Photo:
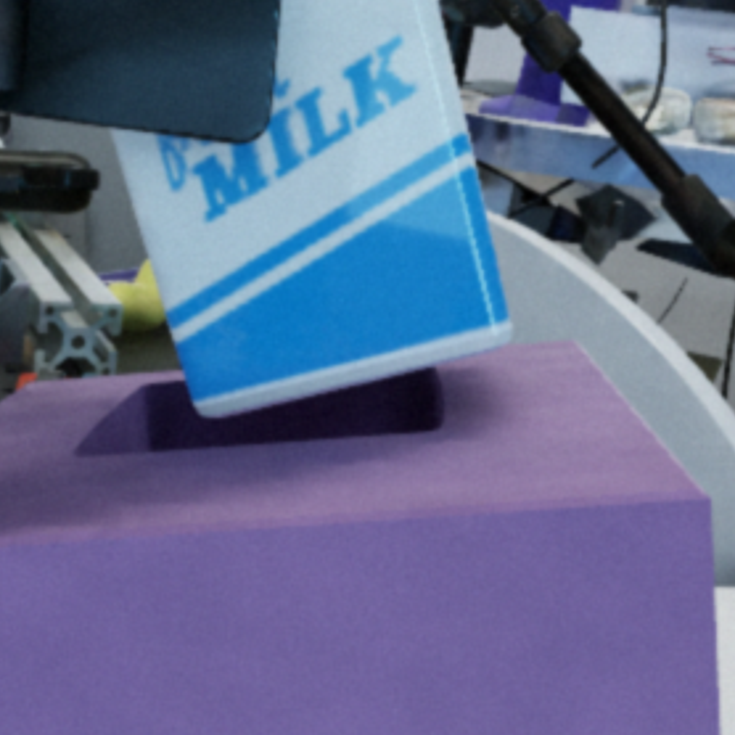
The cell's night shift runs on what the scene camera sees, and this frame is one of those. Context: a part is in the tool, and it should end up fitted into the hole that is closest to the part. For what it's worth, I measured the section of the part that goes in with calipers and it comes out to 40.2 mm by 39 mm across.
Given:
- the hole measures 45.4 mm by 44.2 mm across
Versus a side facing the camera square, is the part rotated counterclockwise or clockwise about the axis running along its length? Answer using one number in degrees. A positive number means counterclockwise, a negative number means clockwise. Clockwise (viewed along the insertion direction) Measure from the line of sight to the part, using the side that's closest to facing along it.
-5

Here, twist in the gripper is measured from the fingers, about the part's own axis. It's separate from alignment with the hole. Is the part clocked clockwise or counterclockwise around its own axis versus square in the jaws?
Clockwise

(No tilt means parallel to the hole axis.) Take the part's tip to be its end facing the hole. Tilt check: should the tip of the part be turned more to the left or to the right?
left

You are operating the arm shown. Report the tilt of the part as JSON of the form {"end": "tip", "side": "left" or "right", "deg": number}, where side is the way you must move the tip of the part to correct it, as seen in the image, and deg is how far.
{"end": "tip", "side": "left", "deg": 10}

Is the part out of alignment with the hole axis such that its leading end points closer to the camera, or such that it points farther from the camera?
Farther

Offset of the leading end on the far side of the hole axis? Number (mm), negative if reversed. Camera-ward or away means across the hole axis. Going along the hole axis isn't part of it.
-1.7
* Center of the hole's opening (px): [272, 403]
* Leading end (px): [360, 351]
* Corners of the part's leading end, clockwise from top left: [240, 354], [493, 291], [516, 349], [197, 426]
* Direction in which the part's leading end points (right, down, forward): [0.26, 0.95, 0.19]
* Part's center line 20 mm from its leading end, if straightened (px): [347, 199]
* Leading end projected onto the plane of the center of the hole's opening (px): [364, 397]
